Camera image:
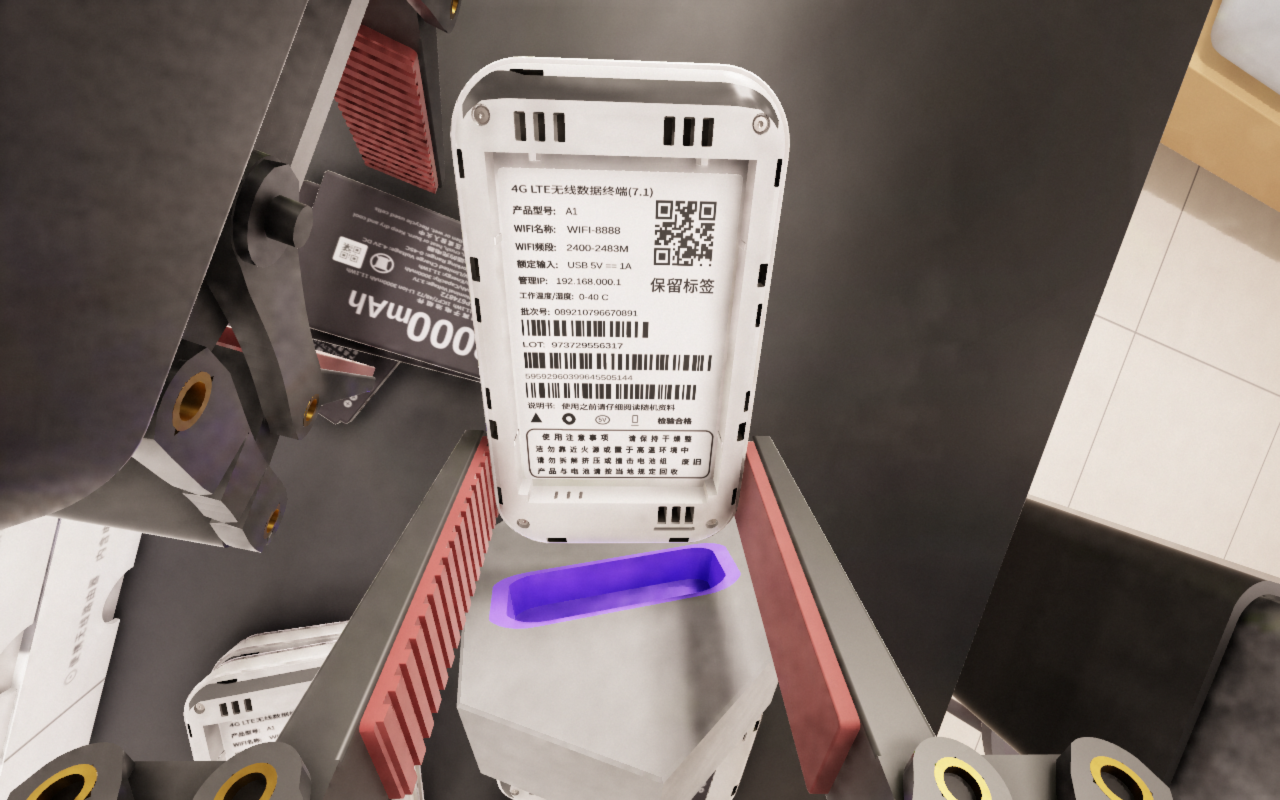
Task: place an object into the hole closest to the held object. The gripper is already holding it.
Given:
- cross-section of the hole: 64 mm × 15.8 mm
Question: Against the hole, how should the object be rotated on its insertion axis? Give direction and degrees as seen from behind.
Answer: Anticlockwise 11°
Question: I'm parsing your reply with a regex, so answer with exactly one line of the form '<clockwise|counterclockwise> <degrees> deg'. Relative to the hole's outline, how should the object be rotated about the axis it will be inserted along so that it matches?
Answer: counterclockwise 11 deg
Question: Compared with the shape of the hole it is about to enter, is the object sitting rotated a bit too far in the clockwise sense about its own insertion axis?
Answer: Yes
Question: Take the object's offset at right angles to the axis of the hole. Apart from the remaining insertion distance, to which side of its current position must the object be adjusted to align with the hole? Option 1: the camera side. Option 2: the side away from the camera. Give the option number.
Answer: 1
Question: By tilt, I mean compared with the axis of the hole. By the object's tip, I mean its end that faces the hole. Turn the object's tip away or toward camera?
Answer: away
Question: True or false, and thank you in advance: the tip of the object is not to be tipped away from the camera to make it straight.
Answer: False
